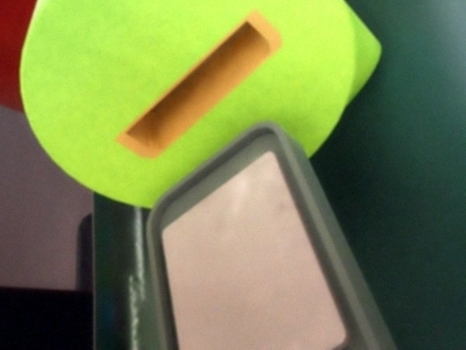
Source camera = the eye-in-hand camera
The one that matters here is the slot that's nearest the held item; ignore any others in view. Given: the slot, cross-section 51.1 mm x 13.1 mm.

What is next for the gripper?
Swing the held item's rear end 7° closer to the camera, pivoting on its leading end. Shift the held item 15.2 mm closer to the camera. Then slide it straight in.
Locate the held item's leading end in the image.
(218, 168)
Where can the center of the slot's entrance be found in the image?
(199, 91)
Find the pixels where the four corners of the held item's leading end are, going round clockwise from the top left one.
(153, 200), (261, 117), (284, 135), (179, 214)
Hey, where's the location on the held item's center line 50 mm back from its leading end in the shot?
(265, 338)
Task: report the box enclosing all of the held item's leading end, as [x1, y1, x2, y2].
[153, 117, 284, 214]
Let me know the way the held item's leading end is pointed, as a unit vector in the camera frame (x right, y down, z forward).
[-0.24, -0.63, 0.74]
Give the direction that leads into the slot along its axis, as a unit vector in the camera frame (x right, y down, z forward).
[-0.20, -0.55, 0.81]
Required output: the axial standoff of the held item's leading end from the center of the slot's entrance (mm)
18.6 mm
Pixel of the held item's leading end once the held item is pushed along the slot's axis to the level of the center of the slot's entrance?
(208, 130)
